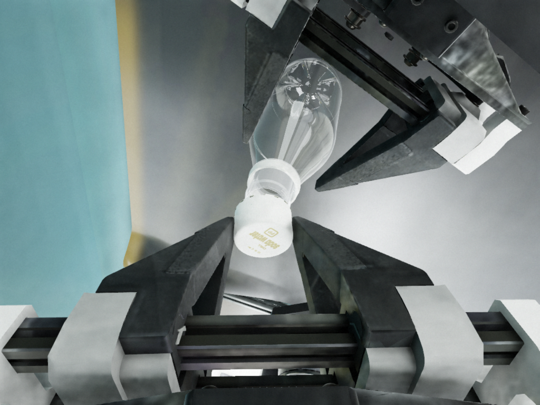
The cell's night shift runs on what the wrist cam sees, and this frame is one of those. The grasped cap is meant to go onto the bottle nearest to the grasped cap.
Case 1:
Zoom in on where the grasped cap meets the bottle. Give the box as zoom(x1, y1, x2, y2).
zoom(210, 150, 310, 250)
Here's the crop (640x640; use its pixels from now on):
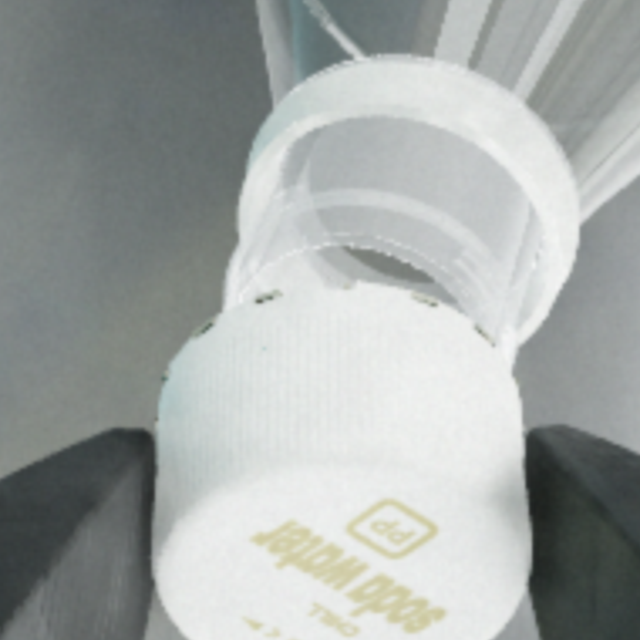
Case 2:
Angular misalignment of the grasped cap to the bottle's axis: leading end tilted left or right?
left
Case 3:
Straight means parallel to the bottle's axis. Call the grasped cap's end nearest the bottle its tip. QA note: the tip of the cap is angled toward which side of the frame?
Left
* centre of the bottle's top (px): [358, 350]
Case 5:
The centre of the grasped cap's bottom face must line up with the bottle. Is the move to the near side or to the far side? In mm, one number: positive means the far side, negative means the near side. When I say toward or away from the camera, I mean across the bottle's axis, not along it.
-1.6
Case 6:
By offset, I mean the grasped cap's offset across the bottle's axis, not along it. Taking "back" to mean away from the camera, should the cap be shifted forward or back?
forward
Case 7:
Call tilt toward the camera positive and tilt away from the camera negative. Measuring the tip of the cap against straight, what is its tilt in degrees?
+2°
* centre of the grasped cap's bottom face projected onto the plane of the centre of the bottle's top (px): [357, 365]
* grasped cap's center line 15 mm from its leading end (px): [342, 550]
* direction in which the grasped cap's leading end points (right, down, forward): [-0.03, -0.70, 0.71]
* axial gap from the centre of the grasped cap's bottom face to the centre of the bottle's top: 6.3 mm
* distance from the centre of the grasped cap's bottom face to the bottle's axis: 1.7 mm
